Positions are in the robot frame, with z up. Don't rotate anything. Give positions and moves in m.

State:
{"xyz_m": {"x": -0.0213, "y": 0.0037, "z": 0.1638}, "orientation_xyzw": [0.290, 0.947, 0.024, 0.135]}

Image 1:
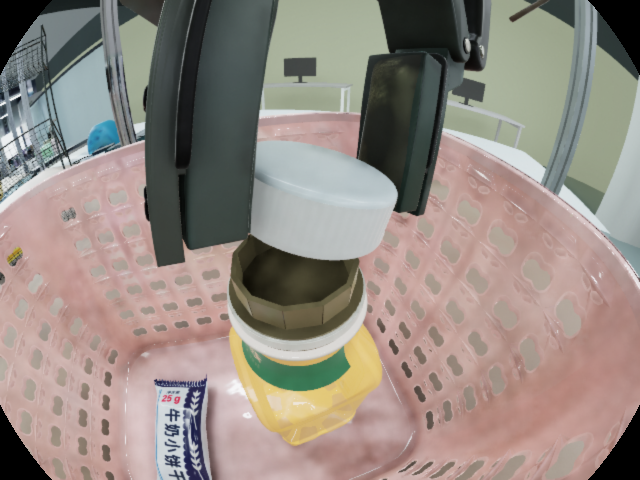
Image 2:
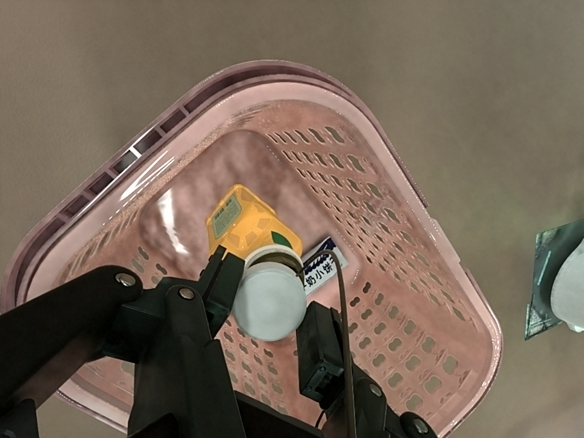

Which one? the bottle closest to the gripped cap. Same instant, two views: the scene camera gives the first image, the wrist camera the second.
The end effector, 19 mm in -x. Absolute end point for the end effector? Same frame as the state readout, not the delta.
{"x": -0.0403, "y": 0.0037, "z": 0.1638}
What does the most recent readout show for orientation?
[0.290, 0.947, 0.024, 0.135]
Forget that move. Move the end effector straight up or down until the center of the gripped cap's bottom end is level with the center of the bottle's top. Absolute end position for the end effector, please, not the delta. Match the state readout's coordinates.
{"x": -0.0213, "y": 0.0037, "z": 0.1541}
